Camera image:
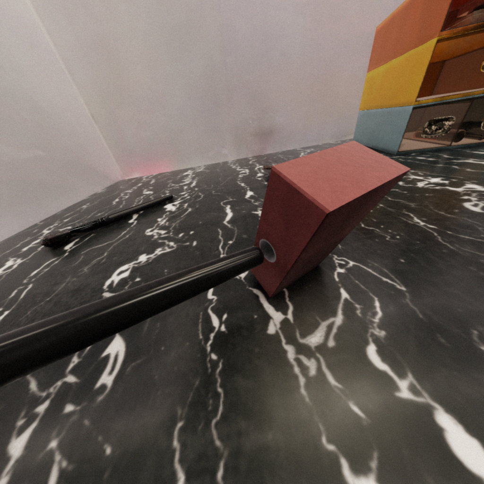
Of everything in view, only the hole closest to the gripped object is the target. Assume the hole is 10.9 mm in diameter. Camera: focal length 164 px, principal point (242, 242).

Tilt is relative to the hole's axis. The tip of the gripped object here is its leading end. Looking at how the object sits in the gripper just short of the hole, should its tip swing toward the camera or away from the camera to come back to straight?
Its tip should swing 5° toward the camera.

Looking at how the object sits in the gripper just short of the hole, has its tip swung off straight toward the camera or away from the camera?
Its tip has swung 5° away from the camera.

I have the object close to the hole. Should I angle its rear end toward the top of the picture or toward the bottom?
Bottom

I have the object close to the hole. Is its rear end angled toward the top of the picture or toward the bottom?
Top

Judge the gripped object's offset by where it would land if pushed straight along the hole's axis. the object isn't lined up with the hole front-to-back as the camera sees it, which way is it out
forward, toward the camera

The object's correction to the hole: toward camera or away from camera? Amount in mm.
Away from camera, 3.0 mm.
